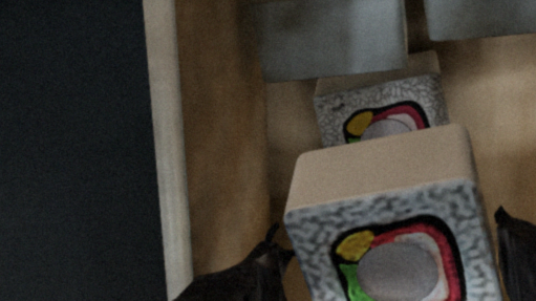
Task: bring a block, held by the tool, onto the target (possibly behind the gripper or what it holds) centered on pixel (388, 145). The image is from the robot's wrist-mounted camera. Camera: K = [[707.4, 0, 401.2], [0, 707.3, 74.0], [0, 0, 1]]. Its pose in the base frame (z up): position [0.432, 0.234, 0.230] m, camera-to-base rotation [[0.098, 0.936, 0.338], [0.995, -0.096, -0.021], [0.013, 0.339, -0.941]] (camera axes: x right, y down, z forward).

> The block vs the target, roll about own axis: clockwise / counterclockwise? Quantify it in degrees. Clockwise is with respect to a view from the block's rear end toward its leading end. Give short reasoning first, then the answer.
Across its leading end, its midline runs from [317, 218] to [481, 187]
Matched to the target, that would run from [317, 217] to [481, 188]
So it's rolled about 1° counterclockwise
=> 1° counterclockwise

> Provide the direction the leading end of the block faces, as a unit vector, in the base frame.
[-0.14, 0.02, -0.99]

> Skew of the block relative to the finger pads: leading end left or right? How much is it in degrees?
4° right

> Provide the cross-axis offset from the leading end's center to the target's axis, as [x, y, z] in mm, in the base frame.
[6.2, -3.2, 0.0]

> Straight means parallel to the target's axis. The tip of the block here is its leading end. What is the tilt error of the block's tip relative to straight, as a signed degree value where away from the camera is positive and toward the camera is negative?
-8°

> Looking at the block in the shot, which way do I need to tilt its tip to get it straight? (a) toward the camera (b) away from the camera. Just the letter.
b

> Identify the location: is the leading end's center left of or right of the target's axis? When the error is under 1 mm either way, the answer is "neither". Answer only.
Right

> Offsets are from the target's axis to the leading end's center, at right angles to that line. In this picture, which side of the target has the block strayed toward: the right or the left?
It has strayed toward the right.

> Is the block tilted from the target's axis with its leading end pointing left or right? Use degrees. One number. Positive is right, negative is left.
0

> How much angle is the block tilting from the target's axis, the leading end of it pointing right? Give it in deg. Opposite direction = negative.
0

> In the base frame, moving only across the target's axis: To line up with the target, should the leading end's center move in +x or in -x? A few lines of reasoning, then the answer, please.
Move right ≈ -2.6 mm, along [0.10, 1.00, 0.00]
Move away from the camera ≈ 6.5 mm, along [1.00, -0.10, 0.00]
x: -2.6 × 0.1 + 6.5 × 1.0 = 6.2 mm
=> +x

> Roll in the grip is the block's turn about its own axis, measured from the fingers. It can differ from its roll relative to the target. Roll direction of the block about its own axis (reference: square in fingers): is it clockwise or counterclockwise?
Counterclockwise

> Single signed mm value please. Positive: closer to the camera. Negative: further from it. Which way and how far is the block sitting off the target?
6.5

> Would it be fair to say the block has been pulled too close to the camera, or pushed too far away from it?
pulled
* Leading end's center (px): [398, 203]
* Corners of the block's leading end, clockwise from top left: [293, 151], [466, 117], [495, 251], [339, 279]
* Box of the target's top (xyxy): [308, 73, 463, 213]
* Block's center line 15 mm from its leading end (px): [398, 249]
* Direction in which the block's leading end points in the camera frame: [0.00, -0.47, 0.88]
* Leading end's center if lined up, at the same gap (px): [387, 228]
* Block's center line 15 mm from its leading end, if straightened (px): [399, 241]
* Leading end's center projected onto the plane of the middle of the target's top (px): [397, 124]
